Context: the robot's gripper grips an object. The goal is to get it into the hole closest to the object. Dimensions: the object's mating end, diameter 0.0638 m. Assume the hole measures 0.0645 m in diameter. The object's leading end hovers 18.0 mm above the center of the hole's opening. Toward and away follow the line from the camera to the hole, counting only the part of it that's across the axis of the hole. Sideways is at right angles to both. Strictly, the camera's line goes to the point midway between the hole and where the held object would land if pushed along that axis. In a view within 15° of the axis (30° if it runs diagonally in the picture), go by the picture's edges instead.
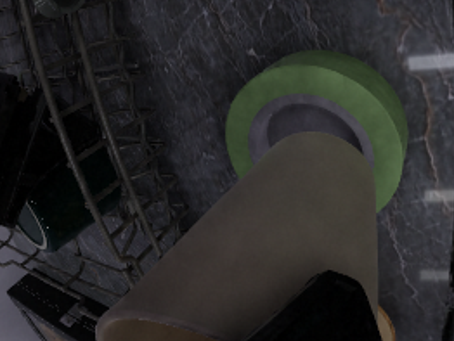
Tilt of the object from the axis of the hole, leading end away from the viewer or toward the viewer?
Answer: Away

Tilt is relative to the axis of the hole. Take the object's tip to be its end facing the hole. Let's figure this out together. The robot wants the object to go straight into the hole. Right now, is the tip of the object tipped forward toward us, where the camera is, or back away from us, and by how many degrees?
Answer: Back away from us, 2 degrees.

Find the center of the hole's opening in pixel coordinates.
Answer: (308, 155)

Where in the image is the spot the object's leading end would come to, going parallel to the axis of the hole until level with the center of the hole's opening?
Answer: (327, 163)

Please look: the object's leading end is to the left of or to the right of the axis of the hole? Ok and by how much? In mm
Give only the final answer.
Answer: Right, 11.8 mm

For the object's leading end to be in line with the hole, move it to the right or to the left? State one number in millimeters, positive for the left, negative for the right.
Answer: 11.8

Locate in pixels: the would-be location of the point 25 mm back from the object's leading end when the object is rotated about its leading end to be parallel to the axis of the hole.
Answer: (302, 208)

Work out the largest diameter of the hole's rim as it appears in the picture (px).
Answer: 112 px

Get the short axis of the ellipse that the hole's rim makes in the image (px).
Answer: 92 px

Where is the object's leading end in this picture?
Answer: (318, 180)

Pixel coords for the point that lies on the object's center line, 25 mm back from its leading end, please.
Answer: (307, 208)

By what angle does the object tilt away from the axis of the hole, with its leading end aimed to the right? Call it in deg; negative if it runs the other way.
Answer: -4

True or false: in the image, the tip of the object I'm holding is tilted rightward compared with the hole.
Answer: False
